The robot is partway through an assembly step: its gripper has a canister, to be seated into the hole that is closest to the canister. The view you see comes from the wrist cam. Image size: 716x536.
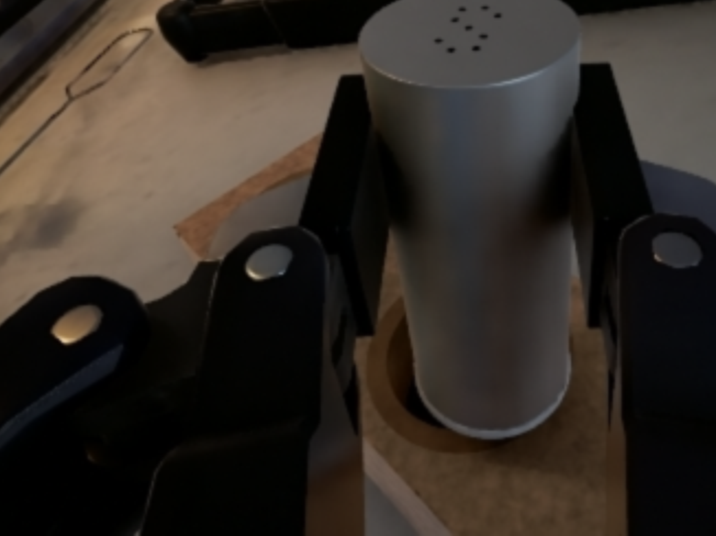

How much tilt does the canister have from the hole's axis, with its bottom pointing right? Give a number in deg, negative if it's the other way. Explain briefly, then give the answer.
Bottom at (492, 364)
50 mm back along its center line: (479, 185)
If it were straight, that would be at (453, 194)
The difference has a component of 27.5 px right
At about 5.93 px/mm, that's 27.5 / 5.93 = 4.6 mm
Its top leans asin(4.6 / 50) = 5° that way, so its bottom points left
Answer: -5
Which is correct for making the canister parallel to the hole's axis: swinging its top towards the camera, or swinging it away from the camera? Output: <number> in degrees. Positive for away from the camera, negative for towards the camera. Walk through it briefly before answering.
Bottom at (492, 364)
50 mm back along its center line: (479, 185)
If it were straight, that would be at (453, 194)
The difference has a component of 2.8 px away from the camera
At about 4.04 px/mm, that's 2.8 / 4.04 = 0.7 mm
Its top leans asin(0.7 / 50) = 1° that way, so its bottom points towards the camera
Answer: -1
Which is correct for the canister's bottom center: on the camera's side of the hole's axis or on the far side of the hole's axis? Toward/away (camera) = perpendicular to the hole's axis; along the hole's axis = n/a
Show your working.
Bottom at (492, 364), hole at (468, 347)
Gap along the axis ≈ 7.1 mm
Pushed straight in, it lands at (496, 382)
Its miss has a component of 41.0 px towards the camera
Scale that way ≈ 3.97 px/mm
Offset = 41.0 / 3.97 = 10.3 mm
Answer: camera's side
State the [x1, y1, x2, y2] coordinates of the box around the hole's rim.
[386, 280, 551, 429]
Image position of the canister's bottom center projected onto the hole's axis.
(463, 329)
